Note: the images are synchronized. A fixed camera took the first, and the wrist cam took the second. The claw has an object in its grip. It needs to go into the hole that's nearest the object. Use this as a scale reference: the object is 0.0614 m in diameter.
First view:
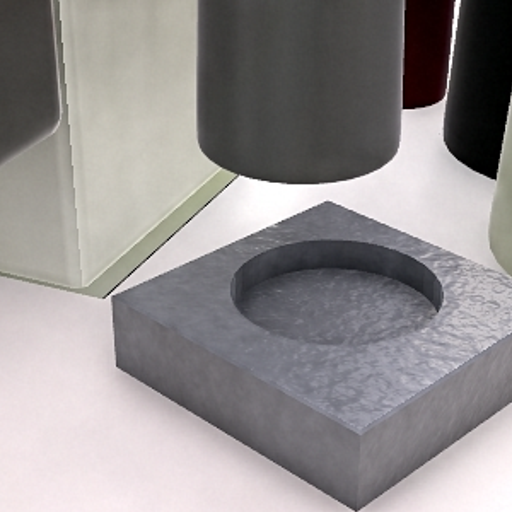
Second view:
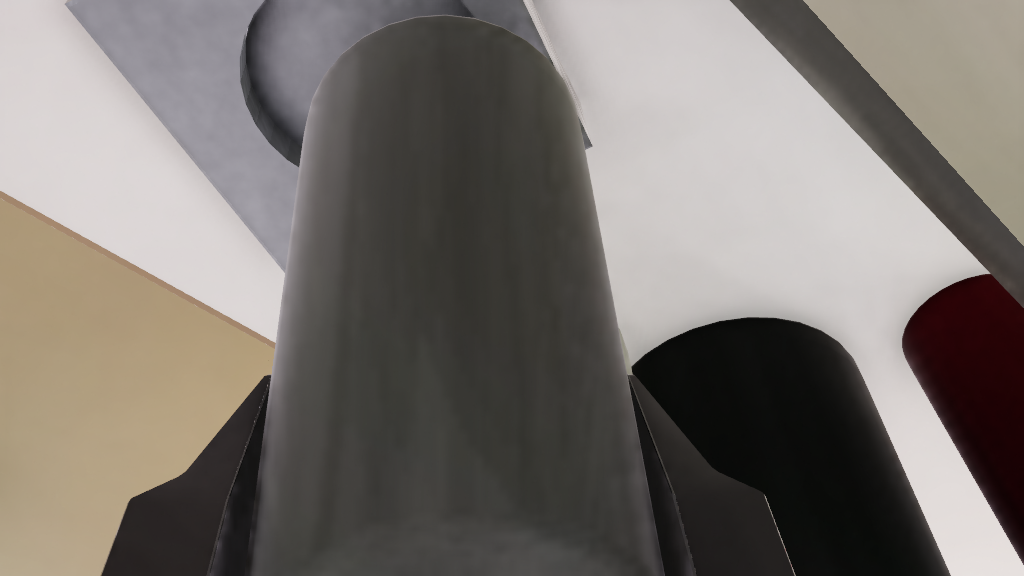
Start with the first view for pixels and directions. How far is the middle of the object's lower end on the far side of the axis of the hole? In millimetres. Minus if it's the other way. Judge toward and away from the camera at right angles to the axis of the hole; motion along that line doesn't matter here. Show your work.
The first view: leading end at (298, 143), hole at (337, 288)
The second view: leading end at (444, 141), hole at (369, 83)
Let g be the gap along the axis, d the offset away from the first view's camera, and s the offset to the right in the first view
s ≈ -13.0 mm
In the first view it looks 43.7 mm out along the axis: 0.87 g + 0.49 d + 0.01 s = 43.7
In the second view it looks 17.9 mm across the axis (right is positive): 0.97 d - 0.23 s = 17.9
Solving: g = 41.7 mm, d = 15.4 mm
Answer: 15.4
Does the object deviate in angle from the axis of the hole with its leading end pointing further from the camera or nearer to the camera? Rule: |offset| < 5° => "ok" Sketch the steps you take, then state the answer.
Leading end at (298, 143)
30 mm back along its center line: (300, 48)
If it were straight, that would be at (300, 48)
The difference has a component of 0.4 px nearer to the camera
At about 1.11 px/mm, that's 0.4 / 1.11 = 0.4 mm
Its back end leans asin(0.4 / 30) = 1° that way, so its leading end points further from the camera
Answer: ok
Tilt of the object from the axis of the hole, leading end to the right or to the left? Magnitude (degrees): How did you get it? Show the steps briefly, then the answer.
Leading end at (298, 143)
30 mm back along its center line: (300, 48)
If it were straight, that would be at (300, 48)
The difference has a component of 0.1 px to the left
At about 3.42 px/mm, that's 0.1 / 3.42 = 0.0 mm
Its back end leans asin(0.0 / 30) = 0° that way
Answer: 0°
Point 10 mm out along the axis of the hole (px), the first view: (338, 260)
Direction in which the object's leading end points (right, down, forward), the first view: [-0.03, 0.86, 0.51]
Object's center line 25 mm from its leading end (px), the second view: (446, 202)
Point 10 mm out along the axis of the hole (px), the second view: (367, 101)
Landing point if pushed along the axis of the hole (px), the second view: (440, 60)
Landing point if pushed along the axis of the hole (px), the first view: (296, 264)
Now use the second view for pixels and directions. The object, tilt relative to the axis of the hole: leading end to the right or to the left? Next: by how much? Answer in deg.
1° right
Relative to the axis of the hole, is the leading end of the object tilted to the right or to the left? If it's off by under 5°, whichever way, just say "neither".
neither
